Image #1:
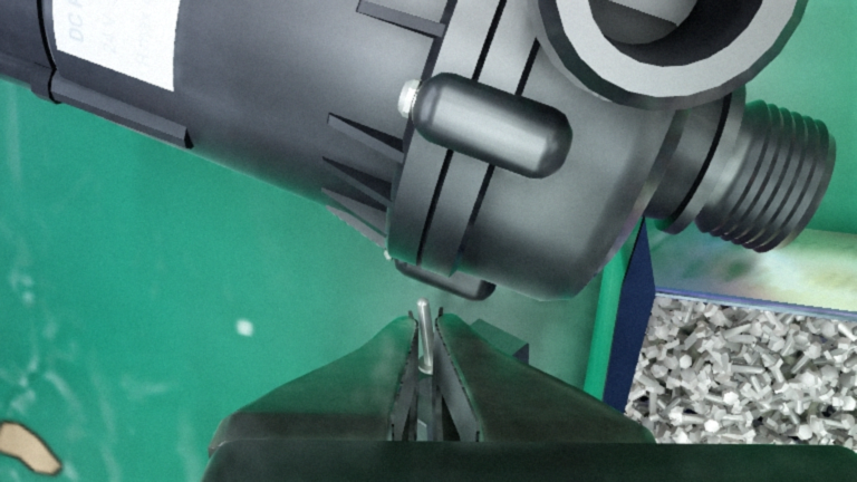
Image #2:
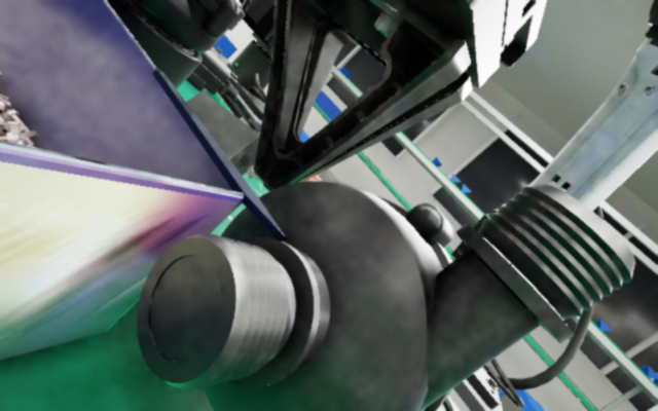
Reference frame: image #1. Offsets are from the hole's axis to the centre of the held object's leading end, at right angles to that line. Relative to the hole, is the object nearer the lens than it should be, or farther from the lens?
Farther
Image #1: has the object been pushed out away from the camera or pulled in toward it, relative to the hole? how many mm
pushed out away from the camera, 1.6 mm
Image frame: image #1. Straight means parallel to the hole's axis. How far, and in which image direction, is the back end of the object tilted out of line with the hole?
3° to the left
